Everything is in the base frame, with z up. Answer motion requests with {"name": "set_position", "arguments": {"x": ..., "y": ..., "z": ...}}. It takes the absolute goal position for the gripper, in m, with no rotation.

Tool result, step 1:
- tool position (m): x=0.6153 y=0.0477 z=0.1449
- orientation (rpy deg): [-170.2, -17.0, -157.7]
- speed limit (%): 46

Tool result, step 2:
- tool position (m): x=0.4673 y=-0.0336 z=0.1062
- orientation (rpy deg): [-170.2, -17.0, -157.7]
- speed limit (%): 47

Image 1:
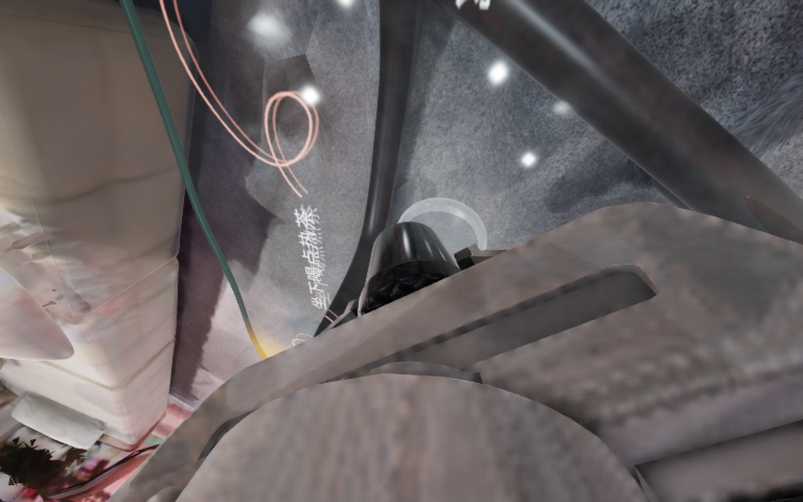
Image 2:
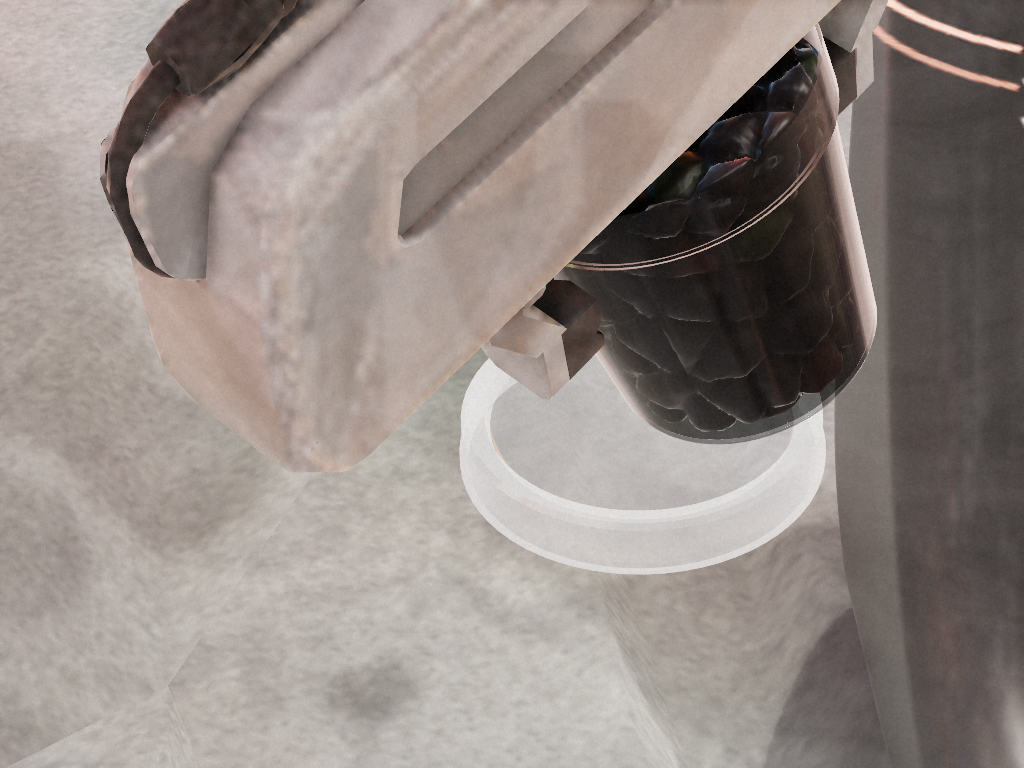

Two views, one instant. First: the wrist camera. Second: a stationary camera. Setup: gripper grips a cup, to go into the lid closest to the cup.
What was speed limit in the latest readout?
47%
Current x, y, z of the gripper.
x=0.4673 y=-0.0336 z=0.1062
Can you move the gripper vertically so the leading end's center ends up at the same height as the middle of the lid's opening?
{"name": "set_position", "arguments": {"x": 0.4673, "y": -0.0336, "z": 0.0974}}
